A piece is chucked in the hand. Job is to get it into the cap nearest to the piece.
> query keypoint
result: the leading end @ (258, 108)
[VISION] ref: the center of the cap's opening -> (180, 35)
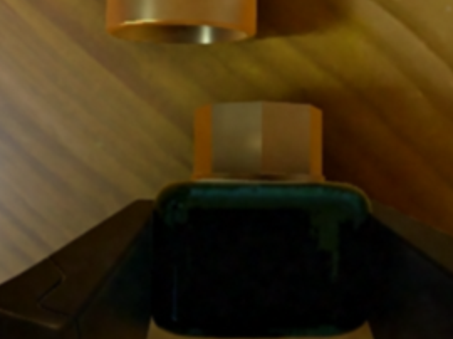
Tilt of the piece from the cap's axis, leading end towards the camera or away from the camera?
Away
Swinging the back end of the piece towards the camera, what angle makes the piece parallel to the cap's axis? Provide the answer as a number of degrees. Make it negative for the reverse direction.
-8.2
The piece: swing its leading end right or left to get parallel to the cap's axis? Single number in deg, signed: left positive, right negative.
0.3
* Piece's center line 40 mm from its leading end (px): (254, 307)
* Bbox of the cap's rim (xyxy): [115, 24, 246, 43]
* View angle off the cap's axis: 82.0°
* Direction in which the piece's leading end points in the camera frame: [0.02, -1.00, 0.08]
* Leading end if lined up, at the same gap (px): (179, 107)
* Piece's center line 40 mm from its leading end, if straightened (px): (254, 299)
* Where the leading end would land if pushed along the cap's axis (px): (259, 35)
